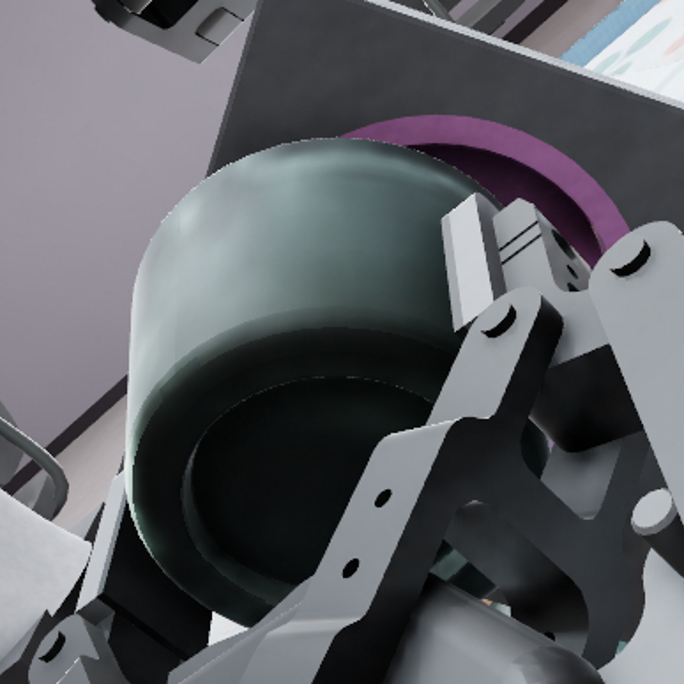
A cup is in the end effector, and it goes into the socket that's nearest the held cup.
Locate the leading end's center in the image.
(338, 330)

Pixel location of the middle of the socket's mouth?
(431, 332)

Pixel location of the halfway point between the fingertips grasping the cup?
(323, 375)

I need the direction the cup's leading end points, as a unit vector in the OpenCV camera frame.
[0.02, -0.55, 0.84]

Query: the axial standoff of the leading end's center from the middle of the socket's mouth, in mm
26.5 mm

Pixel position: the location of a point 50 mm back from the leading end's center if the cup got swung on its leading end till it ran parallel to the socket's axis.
(331, 438)

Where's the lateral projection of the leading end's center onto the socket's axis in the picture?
(438, 377)

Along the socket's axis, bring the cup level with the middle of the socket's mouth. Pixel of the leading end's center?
(341, 290)

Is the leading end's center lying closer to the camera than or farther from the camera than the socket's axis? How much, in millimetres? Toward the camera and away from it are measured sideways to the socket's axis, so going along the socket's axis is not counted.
closer, 10.3 mm

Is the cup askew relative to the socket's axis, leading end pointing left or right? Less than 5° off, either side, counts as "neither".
neither

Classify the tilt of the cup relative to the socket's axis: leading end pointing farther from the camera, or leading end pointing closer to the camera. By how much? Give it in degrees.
closer, 14°
